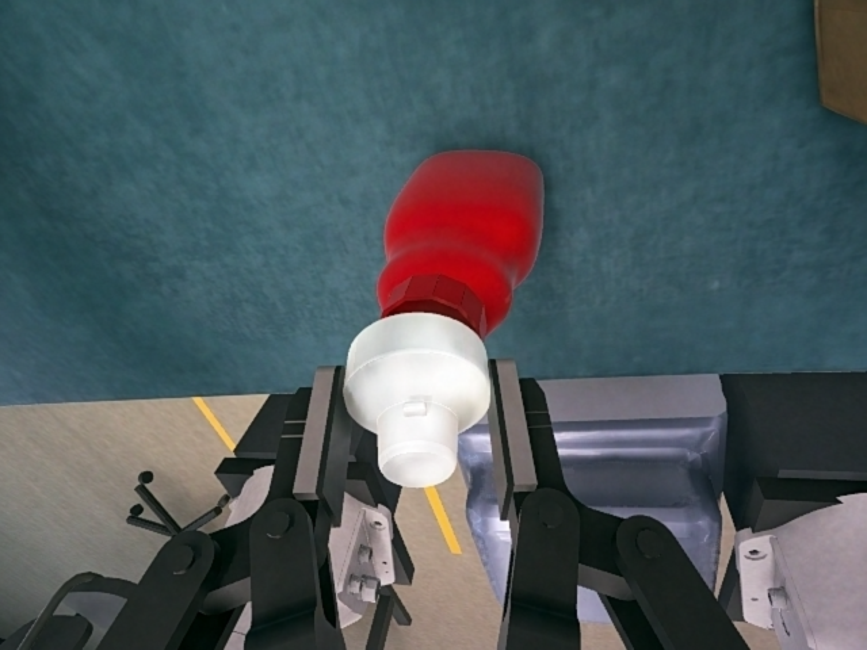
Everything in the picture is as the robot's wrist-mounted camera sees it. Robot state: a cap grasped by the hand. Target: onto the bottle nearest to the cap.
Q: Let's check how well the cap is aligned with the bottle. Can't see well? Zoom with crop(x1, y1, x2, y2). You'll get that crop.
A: crop(260, 220, 600, 560)
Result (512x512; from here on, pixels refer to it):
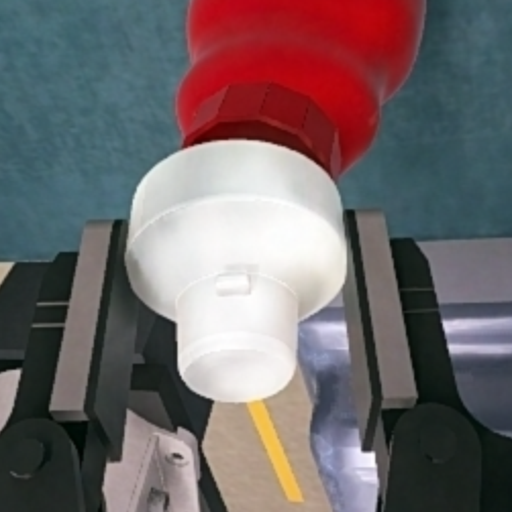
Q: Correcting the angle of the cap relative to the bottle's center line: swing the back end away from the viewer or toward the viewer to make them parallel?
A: Toward
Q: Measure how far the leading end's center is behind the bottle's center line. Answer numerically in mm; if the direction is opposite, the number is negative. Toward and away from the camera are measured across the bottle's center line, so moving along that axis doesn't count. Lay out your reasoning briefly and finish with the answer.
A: Leading end at [237, 213], bottle at [254, 182]
Gap along the axis ≈ 14.2 mm
Pushed straight on, it lands at [251, 171]
Its miss has a component of 9.6 px toward the viewer
Scale that way ≈ 3.53 px/mm
Offset = 9.6 / 3.53 = 2.7 mm
Final answer: -2.7
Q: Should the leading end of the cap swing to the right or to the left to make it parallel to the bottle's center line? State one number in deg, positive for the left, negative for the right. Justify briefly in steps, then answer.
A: Leading end at [237, 213]
30 mm back along its center line: [237, 347]
If it were straight, that would be at [198, 331]
The difference has a component of 41.8 px to the right
At about 5.95 px/mm, that's 41.8 / 5.95 = 7.0 mm
Its back end leans asin(7.0 / 30) = 13° that way, so its leading end points to the left
Final answer: -13
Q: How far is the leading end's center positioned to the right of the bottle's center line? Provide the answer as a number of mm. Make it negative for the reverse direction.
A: -1.3
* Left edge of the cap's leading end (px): [133, 199]
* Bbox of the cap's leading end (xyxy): [132, 138, 341, 275]
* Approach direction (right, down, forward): [0.19, -0.59, 0.78]
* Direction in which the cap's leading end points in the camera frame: [-0.02, -0.70, 0.72]
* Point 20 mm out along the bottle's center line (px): [234, 244]
